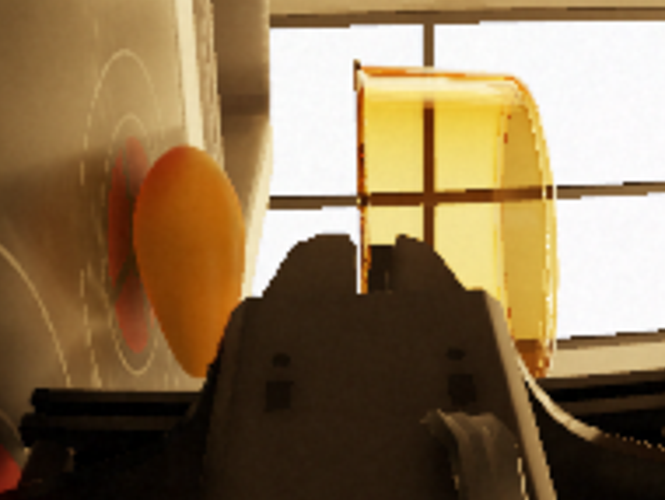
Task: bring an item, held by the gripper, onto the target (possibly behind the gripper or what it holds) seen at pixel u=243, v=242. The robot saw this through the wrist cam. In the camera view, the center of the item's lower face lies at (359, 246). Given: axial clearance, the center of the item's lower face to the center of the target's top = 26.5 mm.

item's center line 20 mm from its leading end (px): (446, 243)
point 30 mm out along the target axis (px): (374, 238)
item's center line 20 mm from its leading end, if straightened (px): (446, 243)
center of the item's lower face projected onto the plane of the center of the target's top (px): (243, 250)

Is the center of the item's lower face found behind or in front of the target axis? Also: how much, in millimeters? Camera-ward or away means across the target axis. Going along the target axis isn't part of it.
Unclear from this view: probably between 20.0 mm in front and 7.0 mm behind. I'd look again from closer, or from another side.

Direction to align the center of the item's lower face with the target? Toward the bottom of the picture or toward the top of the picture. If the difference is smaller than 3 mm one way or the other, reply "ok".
ok

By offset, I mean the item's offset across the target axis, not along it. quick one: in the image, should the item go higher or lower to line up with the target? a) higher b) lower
a
